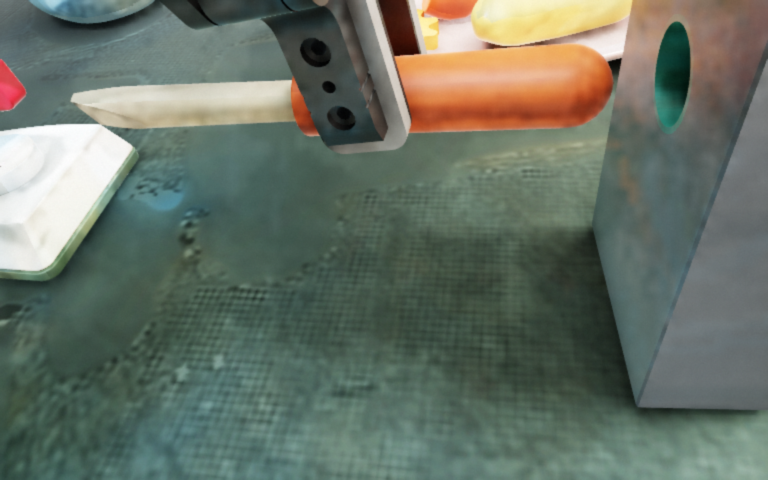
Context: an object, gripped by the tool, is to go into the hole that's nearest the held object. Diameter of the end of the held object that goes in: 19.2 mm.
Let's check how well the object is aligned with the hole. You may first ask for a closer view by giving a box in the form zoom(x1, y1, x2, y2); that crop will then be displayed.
zoom(290, 0, 730, 440)
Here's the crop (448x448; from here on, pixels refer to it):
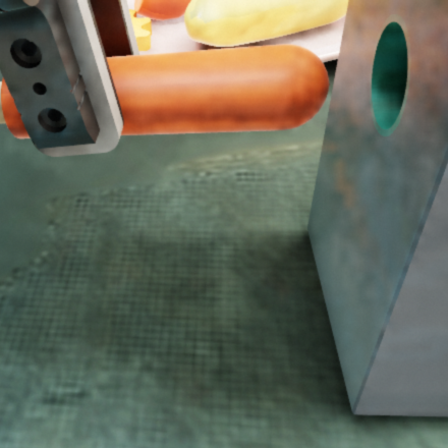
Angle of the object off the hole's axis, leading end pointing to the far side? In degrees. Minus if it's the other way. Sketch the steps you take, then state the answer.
If it were straight, the object would be seen about 77° from end-on
It's seen about 86° from end-on
Its back end leans 86 - 77 = 9° to the far side, so its leading end points to the near side
Final answer: -9
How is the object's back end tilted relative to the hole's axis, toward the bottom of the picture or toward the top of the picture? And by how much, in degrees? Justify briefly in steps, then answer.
Leading end at [329, 85]
30 mm back along its center line: [194, 92]
If it were straight, that would be at [193, 93]
The difference has a component of 1.2 px toward the top of the picture
At about 4.38 px/mm, that's 1.2 / 4.38 = 0.3 mm
Its back end leans asin(0.3 / 30) = 1° that way, so its leading end points toward the bottom of the picture
Final answer: Up, 1°
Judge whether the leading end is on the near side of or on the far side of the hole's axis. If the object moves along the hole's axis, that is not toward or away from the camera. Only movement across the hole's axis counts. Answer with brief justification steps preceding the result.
Leading end at [329, 85], hole at [388, 77]
Gap along the axis ≈ 11.9 mm
Pushed straight in, it lands at [385, 82]
Its miss has a component of 1.9 px to the far side
Scale that way ≈ 1.57 px/mm
Offset = 1.9 / 1.57 = 1.2 mm
Final answer: Far side
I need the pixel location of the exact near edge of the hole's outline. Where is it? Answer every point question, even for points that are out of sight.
[407, 75]
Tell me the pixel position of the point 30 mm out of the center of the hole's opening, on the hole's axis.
[246, 85]
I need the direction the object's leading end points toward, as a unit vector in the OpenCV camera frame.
[0.95, 0.03, -0.30]
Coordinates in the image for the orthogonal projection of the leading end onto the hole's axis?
[330, 80]
